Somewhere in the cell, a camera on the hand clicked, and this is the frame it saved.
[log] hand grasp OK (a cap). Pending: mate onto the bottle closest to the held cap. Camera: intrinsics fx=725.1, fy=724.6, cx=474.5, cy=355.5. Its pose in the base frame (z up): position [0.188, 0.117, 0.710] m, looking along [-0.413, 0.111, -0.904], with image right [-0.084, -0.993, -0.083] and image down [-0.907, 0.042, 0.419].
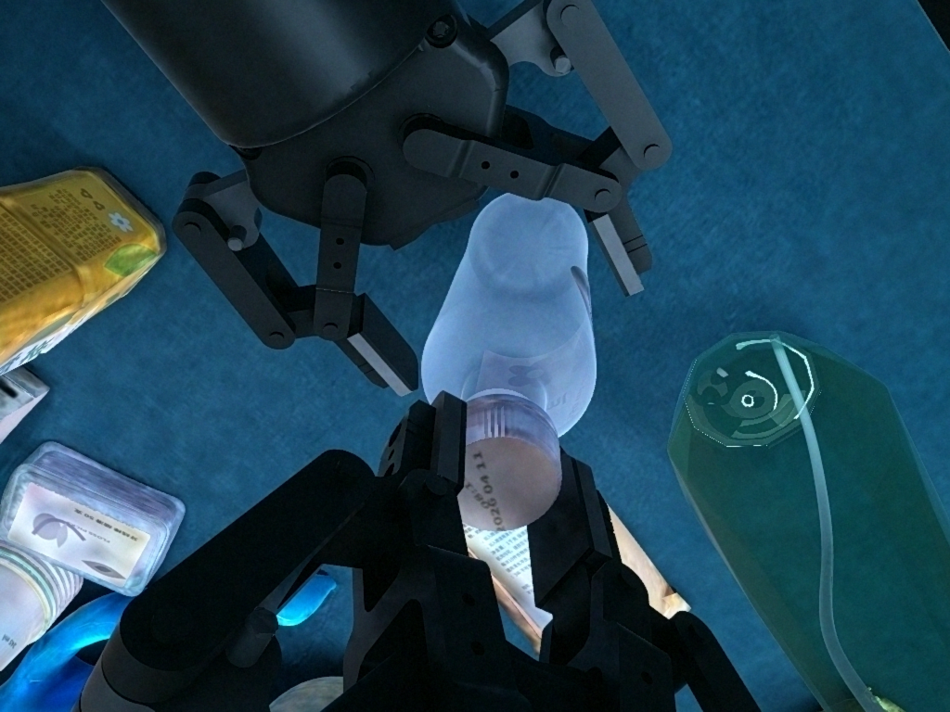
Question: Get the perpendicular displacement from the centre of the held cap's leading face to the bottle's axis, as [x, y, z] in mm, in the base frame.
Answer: [2.0, -0.2, 0.0]
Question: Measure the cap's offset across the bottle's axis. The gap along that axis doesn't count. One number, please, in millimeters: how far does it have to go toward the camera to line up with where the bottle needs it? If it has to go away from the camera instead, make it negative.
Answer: +2.0 mm
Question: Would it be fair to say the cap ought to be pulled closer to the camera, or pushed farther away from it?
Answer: pulled
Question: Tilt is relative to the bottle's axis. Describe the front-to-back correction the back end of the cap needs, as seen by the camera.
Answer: Leaning toward the camera
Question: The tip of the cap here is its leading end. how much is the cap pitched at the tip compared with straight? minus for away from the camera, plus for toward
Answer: +2°
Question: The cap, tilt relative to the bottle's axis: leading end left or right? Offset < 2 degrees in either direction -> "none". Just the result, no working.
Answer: left
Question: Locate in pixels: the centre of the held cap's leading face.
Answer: [497, 445]
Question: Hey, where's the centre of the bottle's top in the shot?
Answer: [499, 428]
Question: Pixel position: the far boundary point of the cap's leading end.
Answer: [492, 493]
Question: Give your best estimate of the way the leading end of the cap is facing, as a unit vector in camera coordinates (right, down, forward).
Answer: [-0.02, -0.46, 0.89]
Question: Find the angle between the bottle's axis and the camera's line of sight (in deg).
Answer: 31 degrees
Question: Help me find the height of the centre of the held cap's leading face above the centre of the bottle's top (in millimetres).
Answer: 5.8 mm
